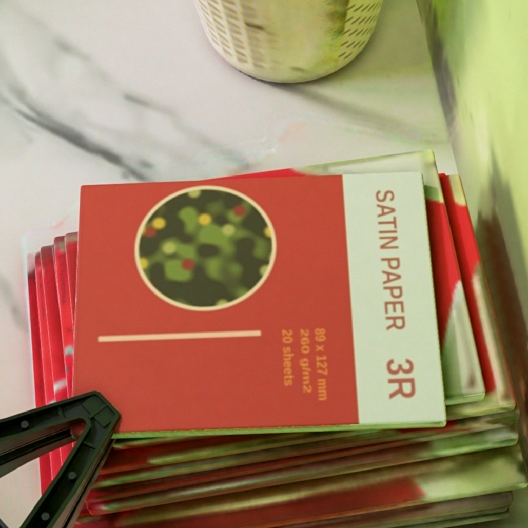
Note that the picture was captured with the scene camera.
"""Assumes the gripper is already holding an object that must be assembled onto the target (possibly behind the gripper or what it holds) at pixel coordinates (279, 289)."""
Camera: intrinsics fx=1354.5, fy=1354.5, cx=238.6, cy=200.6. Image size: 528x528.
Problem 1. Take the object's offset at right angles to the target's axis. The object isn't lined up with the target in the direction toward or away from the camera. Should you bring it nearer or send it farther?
Farther
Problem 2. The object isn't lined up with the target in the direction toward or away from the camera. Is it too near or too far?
Too near
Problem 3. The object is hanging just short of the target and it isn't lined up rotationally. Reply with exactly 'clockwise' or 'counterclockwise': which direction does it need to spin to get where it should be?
counterclockwise
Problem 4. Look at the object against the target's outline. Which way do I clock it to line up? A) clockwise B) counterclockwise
B
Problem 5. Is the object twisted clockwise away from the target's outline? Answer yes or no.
Yes
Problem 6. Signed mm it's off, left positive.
10.1 mm
